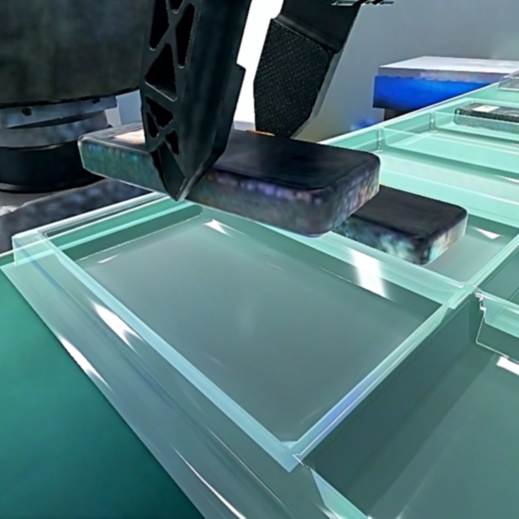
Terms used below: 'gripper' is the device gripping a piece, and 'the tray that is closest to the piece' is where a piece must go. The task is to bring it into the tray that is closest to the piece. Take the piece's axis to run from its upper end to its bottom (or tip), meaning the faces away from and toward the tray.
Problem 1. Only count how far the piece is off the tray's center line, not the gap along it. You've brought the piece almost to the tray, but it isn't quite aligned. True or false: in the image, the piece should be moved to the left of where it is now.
True
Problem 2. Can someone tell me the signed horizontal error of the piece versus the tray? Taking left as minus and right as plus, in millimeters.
+0.7 mm
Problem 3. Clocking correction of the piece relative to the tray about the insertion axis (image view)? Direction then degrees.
CW 11 deg
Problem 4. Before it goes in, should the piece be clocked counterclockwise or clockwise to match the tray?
clockwise
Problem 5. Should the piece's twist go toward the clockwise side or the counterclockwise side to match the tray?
clockwise
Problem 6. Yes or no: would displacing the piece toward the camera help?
Yes
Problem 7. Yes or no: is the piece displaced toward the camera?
No
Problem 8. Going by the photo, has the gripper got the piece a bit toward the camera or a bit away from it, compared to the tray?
A bit away from the camera, 15.0 mm.
